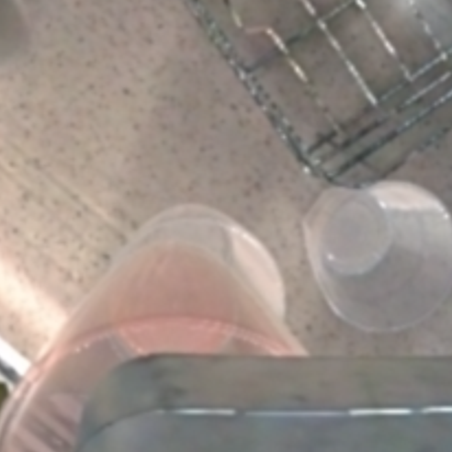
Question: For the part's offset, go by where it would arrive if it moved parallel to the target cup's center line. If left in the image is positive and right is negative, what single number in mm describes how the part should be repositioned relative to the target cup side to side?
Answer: -9.1 mm

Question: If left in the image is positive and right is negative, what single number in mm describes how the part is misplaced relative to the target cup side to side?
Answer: +9.1 mm

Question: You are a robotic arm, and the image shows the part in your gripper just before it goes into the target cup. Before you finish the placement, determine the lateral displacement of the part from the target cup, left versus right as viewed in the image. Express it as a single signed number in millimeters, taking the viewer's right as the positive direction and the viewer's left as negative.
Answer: -9.1 mm

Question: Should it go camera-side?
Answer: No.

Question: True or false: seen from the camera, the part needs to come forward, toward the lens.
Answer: False

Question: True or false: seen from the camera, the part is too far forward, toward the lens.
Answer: True
